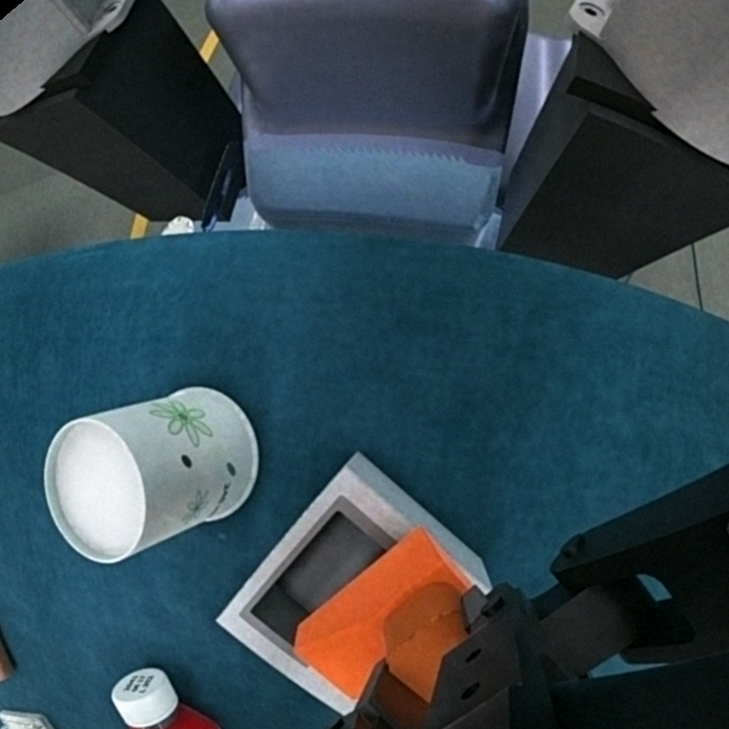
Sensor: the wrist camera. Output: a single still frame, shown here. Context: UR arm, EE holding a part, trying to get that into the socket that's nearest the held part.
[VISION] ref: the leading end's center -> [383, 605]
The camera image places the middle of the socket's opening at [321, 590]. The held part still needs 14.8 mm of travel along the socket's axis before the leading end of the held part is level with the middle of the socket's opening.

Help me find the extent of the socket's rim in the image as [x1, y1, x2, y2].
[248, 509, 403, 658]
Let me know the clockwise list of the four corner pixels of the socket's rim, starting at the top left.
[337, 509], [403, 564], [308, 658], [248, 611]
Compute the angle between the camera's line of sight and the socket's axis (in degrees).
30 degrees
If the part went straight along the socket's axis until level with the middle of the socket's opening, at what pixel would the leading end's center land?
[386, 588]
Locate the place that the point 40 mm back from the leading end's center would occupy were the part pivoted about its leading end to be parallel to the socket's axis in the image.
[375, 666]
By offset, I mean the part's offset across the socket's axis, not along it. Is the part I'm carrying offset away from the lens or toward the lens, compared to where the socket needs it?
It's offset toward the lens.
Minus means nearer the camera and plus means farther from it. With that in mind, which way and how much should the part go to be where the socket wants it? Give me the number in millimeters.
+10.0 mm
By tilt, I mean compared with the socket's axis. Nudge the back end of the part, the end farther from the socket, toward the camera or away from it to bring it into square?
Away from it
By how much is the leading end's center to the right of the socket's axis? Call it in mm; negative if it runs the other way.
26.3
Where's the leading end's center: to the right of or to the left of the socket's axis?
Right
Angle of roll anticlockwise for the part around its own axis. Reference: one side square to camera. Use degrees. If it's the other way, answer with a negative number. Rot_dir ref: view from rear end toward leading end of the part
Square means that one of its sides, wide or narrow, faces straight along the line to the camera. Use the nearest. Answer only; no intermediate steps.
31
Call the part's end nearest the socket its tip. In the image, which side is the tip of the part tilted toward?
Left
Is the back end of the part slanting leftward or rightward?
It slants rightward.
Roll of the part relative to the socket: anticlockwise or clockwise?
Clockwise
